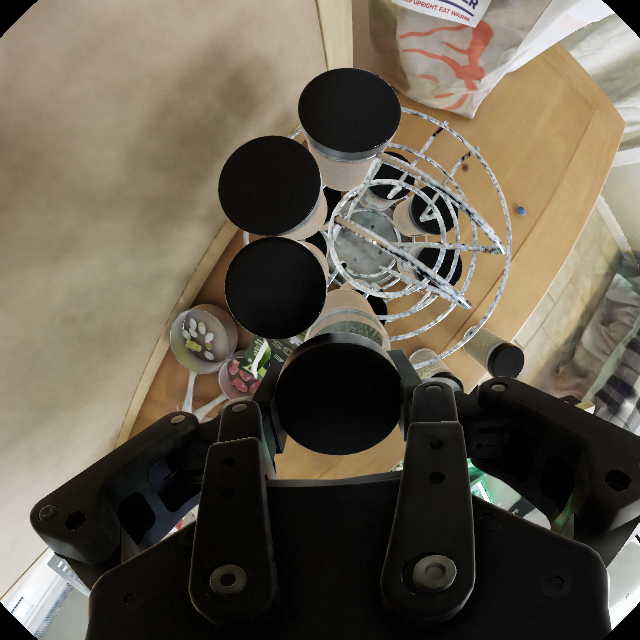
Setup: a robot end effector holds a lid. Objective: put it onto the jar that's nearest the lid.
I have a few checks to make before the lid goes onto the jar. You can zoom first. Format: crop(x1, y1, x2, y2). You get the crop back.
crop(230, 250, 430, 450)
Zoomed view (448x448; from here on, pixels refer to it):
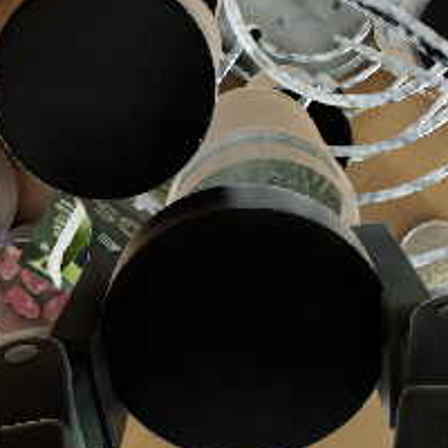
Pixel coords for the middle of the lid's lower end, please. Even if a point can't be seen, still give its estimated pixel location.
(243, 311)
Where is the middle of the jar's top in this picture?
(262, 230)
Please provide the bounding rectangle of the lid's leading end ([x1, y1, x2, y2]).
[110, 182, 376, 419]
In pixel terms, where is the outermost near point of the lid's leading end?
(234, 183)
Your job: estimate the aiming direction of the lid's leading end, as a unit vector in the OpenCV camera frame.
[0.03, -0.24, 0.97]
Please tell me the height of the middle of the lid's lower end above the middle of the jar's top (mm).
38
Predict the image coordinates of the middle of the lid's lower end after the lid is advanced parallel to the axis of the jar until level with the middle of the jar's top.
(241, 231)
